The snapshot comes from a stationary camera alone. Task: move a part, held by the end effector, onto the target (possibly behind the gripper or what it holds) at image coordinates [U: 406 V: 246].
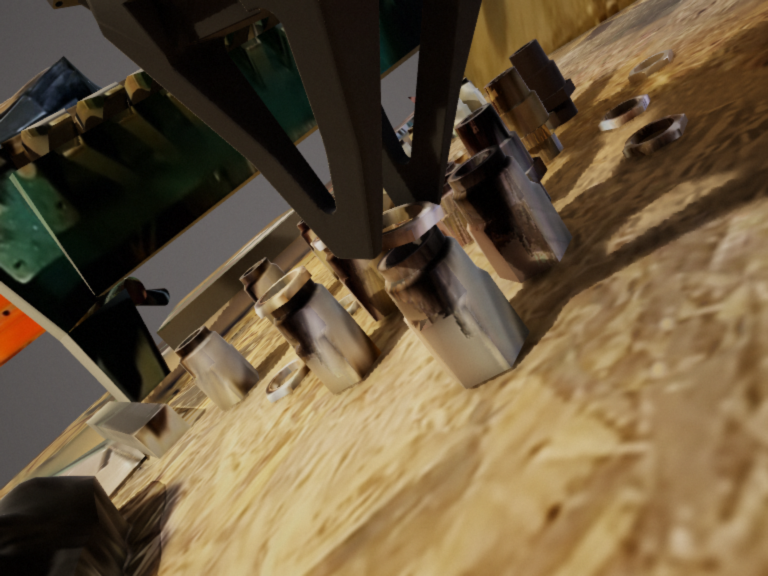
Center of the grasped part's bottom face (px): [395, 232]
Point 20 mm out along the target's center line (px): [364, 190]
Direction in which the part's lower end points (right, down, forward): [0.37, 0.86, 0.36]
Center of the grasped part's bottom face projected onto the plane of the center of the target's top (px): [406, 247]
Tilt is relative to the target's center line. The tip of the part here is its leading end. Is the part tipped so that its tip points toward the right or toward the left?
Its tip points toward the left.
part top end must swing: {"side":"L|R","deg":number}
{"side":"L","deg":14}
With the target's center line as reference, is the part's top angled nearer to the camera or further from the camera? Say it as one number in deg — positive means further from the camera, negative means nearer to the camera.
-3
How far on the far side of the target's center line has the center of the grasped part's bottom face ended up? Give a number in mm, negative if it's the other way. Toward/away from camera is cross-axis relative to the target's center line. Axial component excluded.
-0.4
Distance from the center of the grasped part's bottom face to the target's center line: 0.4 mm
